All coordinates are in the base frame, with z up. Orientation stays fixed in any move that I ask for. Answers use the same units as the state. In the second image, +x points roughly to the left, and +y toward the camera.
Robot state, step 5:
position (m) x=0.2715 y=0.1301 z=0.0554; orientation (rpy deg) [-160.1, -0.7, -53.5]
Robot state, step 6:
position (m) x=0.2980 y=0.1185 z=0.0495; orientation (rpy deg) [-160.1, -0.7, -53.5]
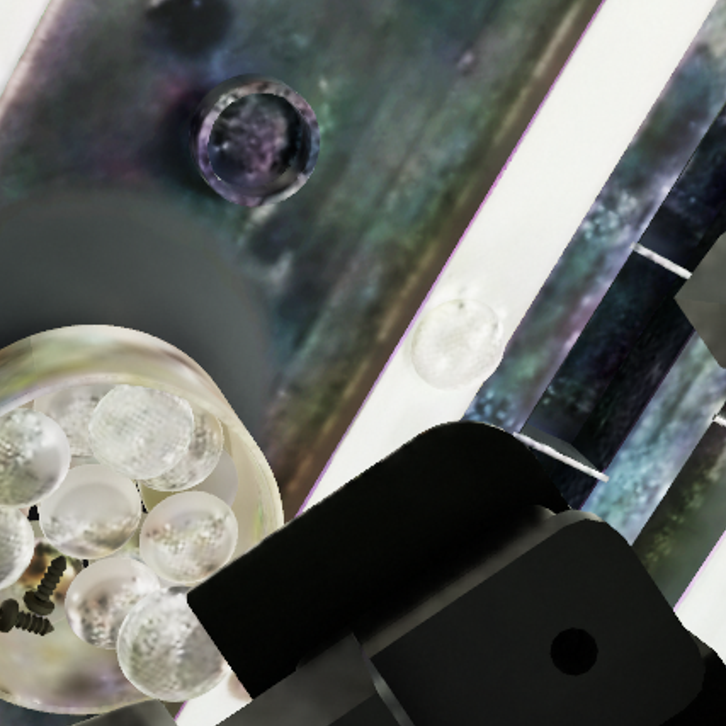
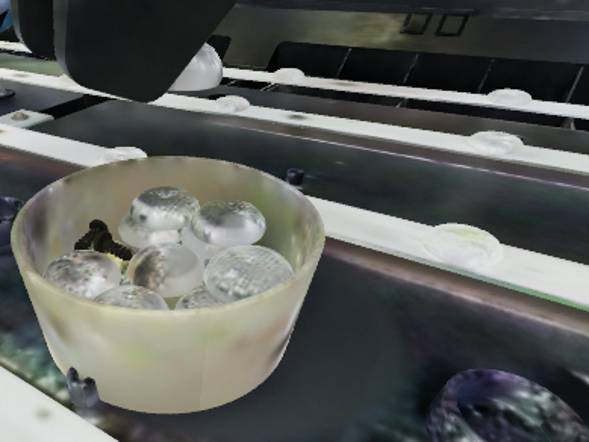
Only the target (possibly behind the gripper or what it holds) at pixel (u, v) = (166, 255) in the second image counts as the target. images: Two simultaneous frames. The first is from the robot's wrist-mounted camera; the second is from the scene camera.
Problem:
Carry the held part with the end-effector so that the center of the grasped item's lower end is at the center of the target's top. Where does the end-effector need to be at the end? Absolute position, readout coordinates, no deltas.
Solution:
x=0.2985 y=0.1114 z=0.0178

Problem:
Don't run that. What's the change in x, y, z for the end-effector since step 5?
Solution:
x=0.0265 y=-0.0116 z=-0.0059
